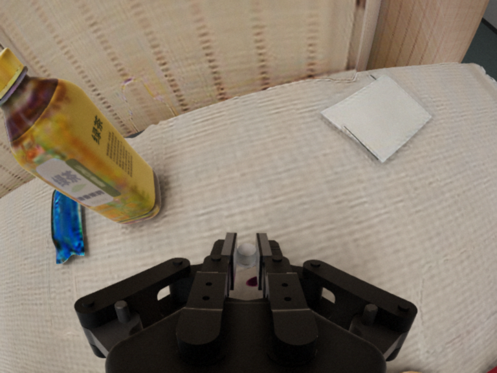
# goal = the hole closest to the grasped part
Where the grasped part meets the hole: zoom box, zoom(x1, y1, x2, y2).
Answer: zoom(200, 230, 300, 330)
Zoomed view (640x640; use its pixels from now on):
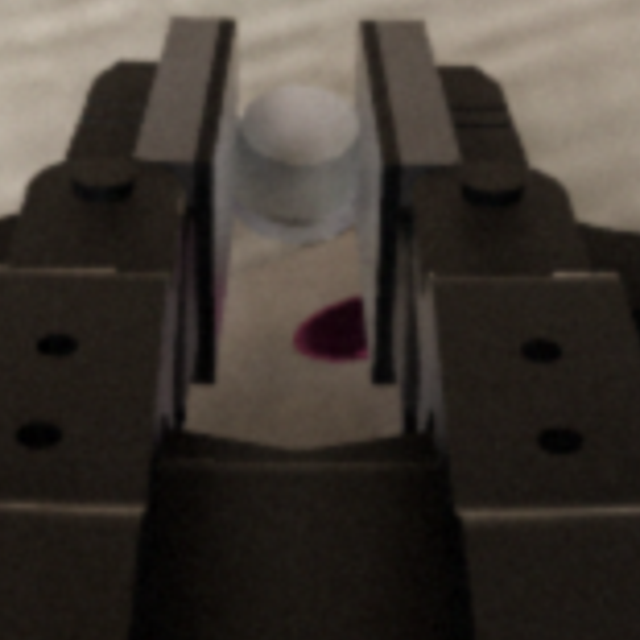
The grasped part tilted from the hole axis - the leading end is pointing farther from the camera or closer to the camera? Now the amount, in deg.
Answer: 27° farther
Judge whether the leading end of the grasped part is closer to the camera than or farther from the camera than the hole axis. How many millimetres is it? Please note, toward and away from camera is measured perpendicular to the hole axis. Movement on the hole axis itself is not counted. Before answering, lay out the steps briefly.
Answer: Leading end at (297, 195), hole at (369, 324)
Gap along the axis ≈ 17.7 mm
Pushed straight in, it lands at (334, 341)
Its miss has a component of 7.8 px closer to the camera
Scale that way ≈ 3.89 px/mm
Offset = 7.8 / 3.89 = 2.0 mm
Answer: 2.0 mm closer
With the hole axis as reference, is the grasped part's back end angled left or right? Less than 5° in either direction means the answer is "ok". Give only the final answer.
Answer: right
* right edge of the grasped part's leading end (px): (363, 188)
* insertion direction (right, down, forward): [0.23, 0.97, 0.06]
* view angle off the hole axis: 64°
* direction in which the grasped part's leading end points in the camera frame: [-0.02, 0.88, 0.47]
